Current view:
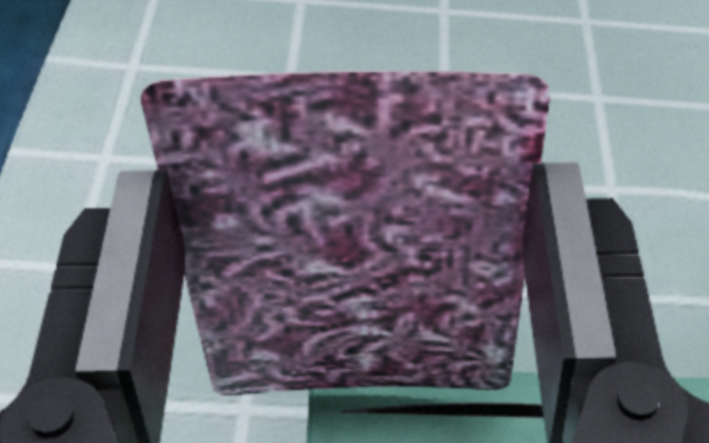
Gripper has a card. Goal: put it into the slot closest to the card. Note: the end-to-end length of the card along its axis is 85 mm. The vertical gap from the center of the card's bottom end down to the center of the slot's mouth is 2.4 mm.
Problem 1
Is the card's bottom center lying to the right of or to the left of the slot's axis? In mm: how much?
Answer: left, 28.9 mm

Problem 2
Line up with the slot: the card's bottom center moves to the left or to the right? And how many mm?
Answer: right, 28.9 mm

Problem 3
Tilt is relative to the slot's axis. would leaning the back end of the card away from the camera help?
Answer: yes

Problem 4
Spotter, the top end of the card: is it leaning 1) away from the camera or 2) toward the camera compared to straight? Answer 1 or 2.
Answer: 2

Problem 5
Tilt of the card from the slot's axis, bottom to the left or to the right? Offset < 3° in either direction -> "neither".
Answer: right

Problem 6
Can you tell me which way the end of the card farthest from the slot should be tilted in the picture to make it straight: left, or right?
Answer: Right

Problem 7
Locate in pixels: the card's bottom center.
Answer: (362, 390)

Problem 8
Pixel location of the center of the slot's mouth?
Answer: (513, 410)

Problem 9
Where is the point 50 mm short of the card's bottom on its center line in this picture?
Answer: (354, 232)

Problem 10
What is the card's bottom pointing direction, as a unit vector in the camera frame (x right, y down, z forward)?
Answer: [-0.02, 0.65, 0.76]

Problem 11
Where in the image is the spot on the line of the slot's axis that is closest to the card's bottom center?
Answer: (515, 403)

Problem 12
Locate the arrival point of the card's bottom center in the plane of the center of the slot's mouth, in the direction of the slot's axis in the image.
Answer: (362, 397)
